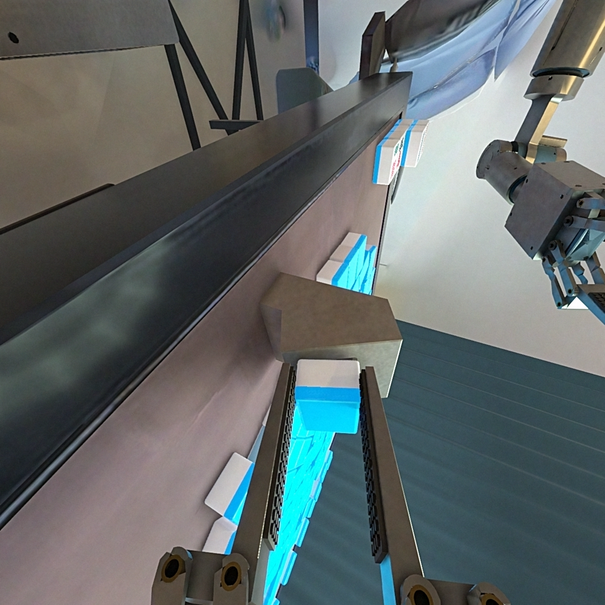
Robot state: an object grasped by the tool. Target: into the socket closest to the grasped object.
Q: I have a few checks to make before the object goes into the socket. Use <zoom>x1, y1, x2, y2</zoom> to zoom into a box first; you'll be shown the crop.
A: <zoom>270, 320, 400, 450</zoom>
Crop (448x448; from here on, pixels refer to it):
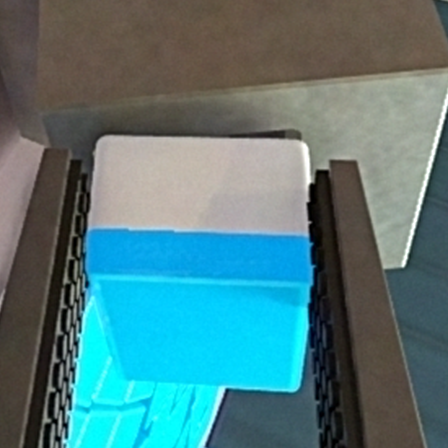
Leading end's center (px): [204, 206]
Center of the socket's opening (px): [203, 207]
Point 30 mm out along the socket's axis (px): [220, 364]
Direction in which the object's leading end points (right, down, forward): [0.09, -0.72, 0.69]
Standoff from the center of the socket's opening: 2.8 mm
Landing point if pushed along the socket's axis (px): [203, 193]
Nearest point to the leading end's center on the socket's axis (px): [204, 220]
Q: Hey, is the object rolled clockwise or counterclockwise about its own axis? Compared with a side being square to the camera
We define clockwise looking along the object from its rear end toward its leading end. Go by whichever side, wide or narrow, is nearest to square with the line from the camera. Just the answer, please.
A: Counterclockwise
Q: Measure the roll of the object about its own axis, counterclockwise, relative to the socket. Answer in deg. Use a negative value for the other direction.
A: -1.0
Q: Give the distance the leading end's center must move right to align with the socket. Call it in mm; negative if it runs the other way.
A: -0.3
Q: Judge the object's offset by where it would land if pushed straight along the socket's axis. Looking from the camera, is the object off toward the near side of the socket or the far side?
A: Near side
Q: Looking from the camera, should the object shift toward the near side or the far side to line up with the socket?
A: Far side
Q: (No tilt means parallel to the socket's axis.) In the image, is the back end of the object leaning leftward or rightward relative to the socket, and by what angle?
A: Leftward, 6.8°
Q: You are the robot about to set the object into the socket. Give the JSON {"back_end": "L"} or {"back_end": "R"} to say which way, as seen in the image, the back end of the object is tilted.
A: {"back_end": "L"}
